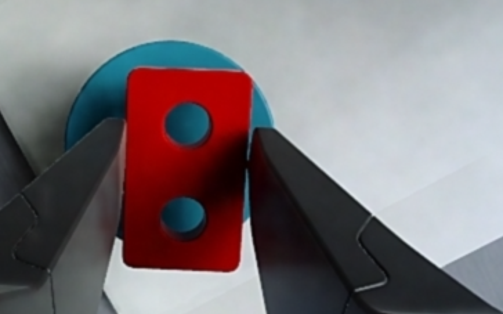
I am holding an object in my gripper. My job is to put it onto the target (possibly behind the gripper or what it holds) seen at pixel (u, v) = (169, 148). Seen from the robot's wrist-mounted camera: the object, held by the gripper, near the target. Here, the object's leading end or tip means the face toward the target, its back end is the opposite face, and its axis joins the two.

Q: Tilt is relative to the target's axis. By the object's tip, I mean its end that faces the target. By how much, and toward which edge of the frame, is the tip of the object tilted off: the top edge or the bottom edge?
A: 6° toward the top edge

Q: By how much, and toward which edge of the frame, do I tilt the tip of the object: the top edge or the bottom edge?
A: 6° toward the bottom edge

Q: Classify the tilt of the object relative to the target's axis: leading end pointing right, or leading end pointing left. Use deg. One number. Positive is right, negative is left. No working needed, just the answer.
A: -2

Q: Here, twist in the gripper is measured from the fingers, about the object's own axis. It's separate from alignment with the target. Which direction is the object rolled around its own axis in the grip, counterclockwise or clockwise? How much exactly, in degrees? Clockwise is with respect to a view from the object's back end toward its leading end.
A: 1 deg counterclockwise

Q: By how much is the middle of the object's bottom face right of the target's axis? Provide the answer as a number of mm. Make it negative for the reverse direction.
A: 4

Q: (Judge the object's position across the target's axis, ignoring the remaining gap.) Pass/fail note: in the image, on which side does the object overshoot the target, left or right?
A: Right

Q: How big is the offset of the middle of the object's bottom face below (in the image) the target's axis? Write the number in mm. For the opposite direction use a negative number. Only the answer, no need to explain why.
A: 3

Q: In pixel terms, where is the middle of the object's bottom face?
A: (183, 166)

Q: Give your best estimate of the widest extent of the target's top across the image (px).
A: 215

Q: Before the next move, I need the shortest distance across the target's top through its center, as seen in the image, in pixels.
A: 212

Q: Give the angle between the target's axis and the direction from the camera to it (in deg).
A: 5

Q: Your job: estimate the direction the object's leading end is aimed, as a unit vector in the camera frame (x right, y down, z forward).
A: [0.03, -0.19, 0.98]

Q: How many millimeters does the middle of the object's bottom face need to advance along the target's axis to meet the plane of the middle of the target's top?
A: Can't tell exactly when looking along the axis: about 9 to 23 mm. A look from the side would settle it.

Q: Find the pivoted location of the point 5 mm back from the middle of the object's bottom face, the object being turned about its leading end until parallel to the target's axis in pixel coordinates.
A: (184, 169)

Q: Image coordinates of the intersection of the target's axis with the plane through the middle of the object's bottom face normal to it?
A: (167, 153)

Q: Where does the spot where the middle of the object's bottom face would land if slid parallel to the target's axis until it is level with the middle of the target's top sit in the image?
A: (183, 160)

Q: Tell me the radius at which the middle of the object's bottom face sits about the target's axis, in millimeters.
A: 5
